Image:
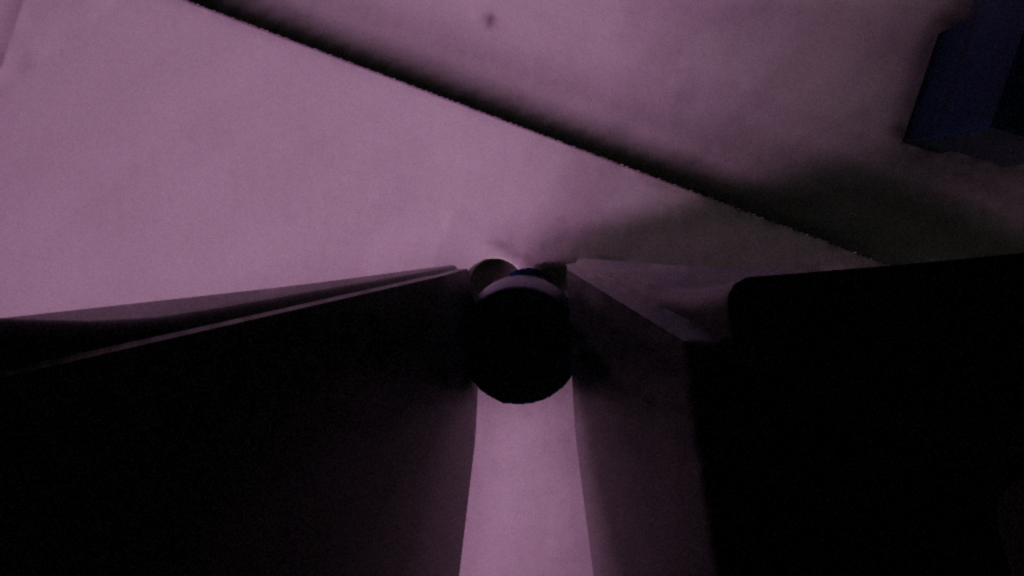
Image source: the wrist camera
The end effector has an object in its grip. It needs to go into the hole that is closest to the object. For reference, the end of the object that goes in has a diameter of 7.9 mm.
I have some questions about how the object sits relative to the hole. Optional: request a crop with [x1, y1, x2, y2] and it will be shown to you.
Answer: [400, 180, 640, 420]
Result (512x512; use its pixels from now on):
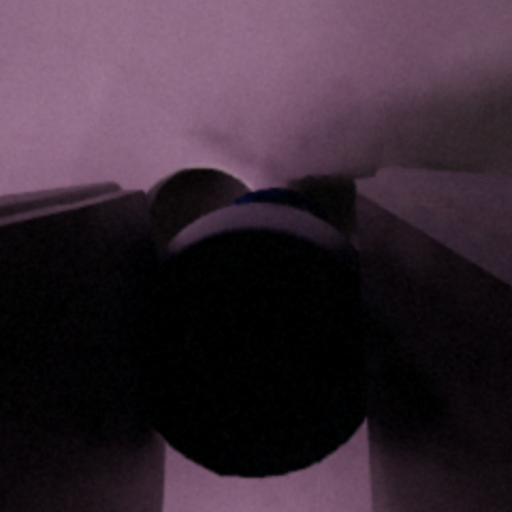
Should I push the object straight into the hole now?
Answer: No. Tilt the object's rear end 2° right and 7° up in the image, pivoting on its leading end. Shift the object 0.005 m left and 0.001 m up in the image. Then slide it straight in.
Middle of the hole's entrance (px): [201, 234]
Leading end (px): [273, 248]
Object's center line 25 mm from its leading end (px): [256, 342]
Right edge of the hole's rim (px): [268, 234]
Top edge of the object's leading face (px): [273, 185]
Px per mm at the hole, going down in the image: 15.3
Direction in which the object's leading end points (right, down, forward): [0.05, -0.17, 0.98]
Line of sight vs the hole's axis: 4°
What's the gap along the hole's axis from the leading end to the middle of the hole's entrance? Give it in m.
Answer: Can't tell exactly from nearly end-on: probably 0.000 to 0.005 m. A look from the side would settle it.
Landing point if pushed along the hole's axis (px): [273, 244]
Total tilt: 7°
